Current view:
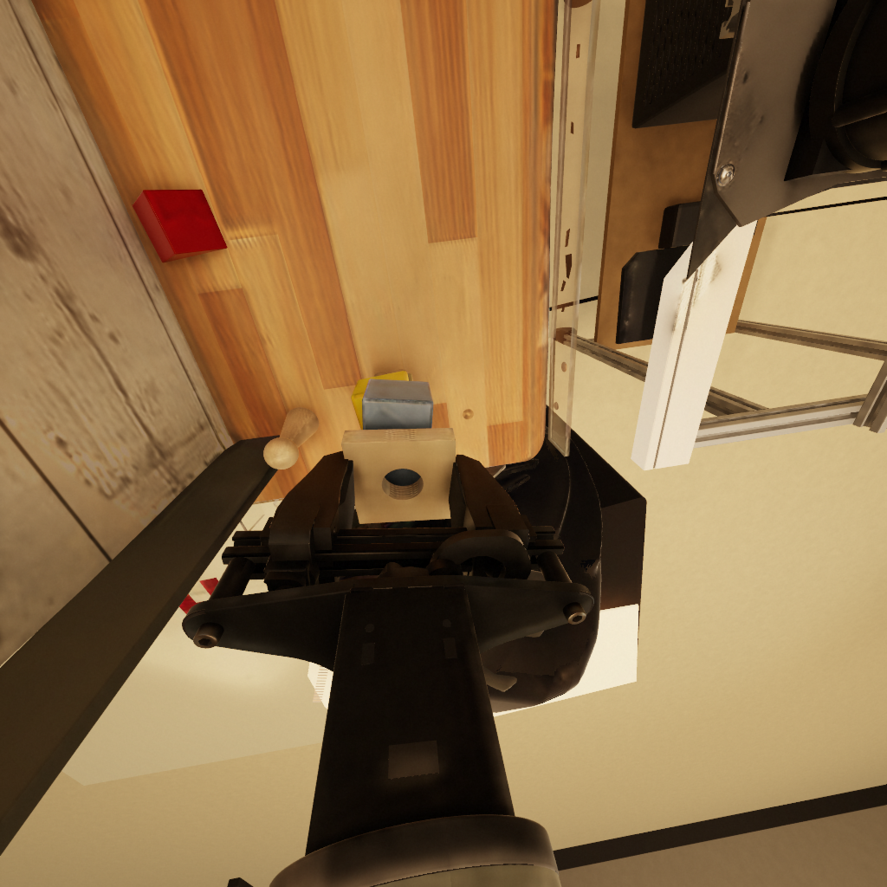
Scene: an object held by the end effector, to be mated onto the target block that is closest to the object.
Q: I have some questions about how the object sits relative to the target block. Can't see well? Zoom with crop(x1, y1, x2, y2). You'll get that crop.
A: crop(320, 350, 540, 570)
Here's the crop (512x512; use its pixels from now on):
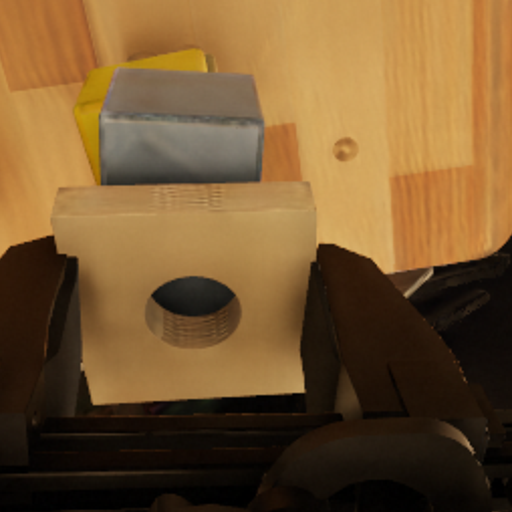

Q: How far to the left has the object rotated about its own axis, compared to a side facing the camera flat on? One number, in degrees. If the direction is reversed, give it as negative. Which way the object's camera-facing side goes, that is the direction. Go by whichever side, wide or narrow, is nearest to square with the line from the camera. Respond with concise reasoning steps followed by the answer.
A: Across its leading end, its midline runs from (79, 288) to (309, 273)
Square to the camera, that would run from (77, 281) to (309, 279)
So it's rolled about 4° to the left
Final answer: 4

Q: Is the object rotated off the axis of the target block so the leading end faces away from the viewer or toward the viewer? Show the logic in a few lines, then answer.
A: Leading end at (195, 280)
10 mm back along its center line: (195, 316)
If it were straight, that would be at (195, 311)
The difference has a component of 5.8 px away from the viewer
At about 4.76 px/mm, that's 5.8 / 4.76 = 1.2 mm
Its rear end leans asin(1.2 / 10) = 7° that way, so its leading end points toward the viewer
Final answer: toward

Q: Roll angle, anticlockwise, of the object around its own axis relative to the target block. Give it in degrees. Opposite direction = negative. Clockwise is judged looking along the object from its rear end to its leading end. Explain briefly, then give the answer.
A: Across its leading end, its midline runs from (79, 288) to (309, 273)
Matched to the target block, that would run from (77, 279) to (309, 282)
So it's rolled about 6° anticlockwise
Final answer: 6

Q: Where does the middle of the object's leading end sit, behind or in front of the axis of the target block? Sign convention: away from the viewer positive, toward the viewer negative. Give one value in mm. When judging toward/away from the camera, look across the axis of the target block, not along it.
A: 0.0

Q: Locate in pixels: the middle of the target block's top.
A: (179, 265)

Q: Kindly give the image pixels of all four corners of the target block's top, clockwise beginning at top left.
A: (96, 112), (267, 120), (246, 390), (104, 390)

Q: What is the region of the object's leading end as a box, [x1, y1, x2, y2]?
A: [58, 172, 310, 374]

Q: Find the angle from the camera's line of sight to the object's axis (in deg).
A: 39°

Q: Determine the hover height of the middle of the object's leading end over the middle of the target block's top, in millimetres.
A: 5.4 mm

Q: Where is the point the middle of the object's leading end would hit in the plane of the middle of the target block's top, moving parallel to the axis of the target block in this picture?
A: (195, 265)
